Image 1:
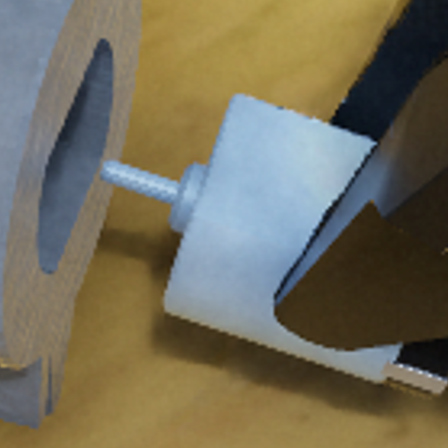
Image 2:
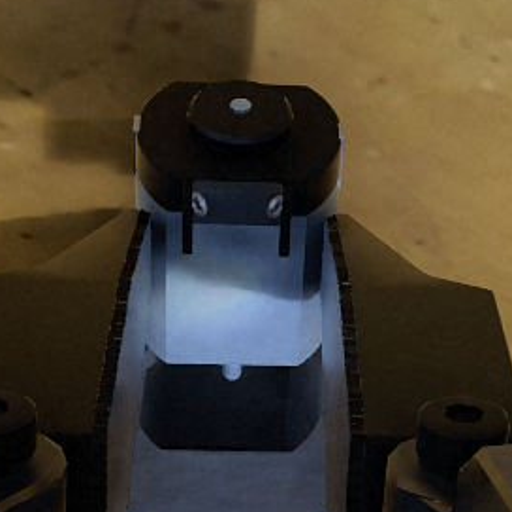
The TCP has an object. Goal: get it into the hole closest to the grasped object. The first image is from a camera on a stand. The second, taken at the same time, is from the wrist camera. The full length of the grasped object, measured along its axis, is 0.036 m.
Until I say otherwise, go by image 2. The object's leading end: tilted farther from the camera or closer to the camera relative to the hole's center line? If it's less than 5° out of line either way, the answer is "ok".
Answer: Closer
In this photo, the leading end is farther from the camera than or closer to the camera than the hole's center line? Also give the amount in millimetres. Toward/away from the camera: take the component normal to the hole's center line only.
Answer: Farther, 0.3 mm
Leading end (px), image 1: [103, 169]
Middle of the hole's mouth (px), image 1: [77, 157]
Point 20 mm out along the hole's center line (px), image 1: [301, 215]
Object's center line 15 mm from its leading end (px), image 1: [268, 225]
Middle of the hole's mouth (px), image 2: [228, 390]
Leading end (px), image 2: [232, 374]
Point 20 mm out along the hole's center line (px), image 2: [233, 271]
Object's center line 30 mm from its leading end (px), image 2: [239, 155]
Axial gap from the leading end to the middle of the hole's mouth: 2.4 mm
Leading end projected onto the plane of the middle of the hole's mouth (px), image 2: [231, 388]
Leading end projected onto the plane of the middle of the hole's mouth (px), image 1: [76, 162]
